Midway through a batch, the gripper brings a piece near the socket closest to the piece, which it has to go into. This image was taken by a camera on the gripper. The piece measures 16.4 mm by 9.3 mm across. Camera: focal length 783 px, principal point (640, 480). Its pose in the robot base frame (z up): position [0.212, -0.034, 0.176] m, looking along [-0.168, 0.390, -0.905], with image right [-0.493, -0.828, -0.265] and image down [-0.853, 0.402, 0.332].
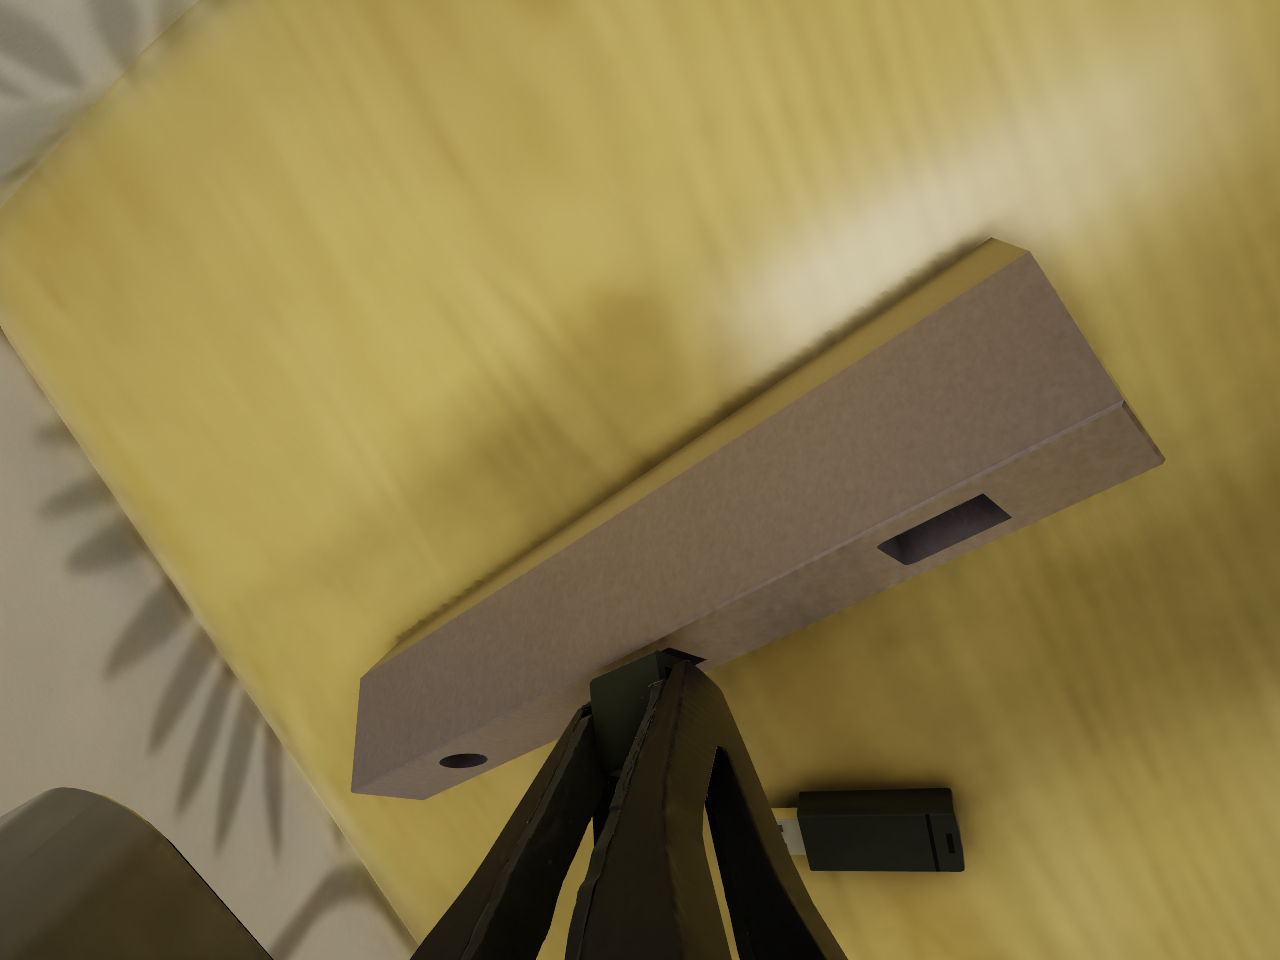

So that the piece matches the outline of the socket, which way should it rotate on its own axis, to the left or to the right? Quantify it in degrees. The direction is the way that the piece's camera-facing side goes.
Left, 5°
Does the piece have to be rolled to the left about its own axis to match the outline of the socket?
Yes
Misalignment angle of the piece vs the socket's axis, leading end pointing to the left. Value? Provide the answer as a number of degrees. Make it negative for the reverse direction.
1
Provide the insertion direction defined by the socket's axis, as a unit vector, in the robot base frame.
[0.66, 0.00, -0.76]
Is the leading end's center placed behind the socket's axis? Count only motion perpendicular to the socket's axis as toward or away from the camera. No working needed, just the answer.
No
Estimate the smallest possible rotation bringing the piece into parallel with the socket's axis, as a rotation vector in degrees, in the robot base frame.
[0, 1, 0]
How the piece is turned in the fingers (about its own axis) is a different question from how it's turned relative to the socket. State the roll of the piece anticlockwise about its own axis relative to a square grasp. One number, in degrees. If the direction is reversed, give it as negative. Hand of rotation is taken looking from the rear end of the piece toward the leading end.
1
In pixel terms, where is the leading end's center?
(635, 669)
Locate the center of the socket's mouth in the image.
(653, 670)
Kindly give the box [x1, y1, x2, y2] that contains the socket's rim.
[601, 647, 707, 690]
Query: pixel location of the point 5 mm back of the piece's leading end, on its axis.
(639, 696)
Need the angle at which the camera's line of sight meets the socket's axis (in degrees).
69°
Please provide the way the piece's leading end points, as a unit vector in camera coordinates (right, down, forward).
[-0.15, -0.81, 0.56]
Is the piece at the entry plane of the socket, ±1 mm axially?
No
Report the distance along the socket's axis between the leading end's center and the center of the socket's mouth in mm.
3 mm
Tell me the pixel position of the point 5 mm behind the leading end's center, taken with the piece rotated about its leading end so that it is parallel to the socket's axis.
(638, 695)
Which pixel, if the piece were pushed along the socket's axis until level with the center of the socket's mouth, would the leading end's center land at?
(633, 653)
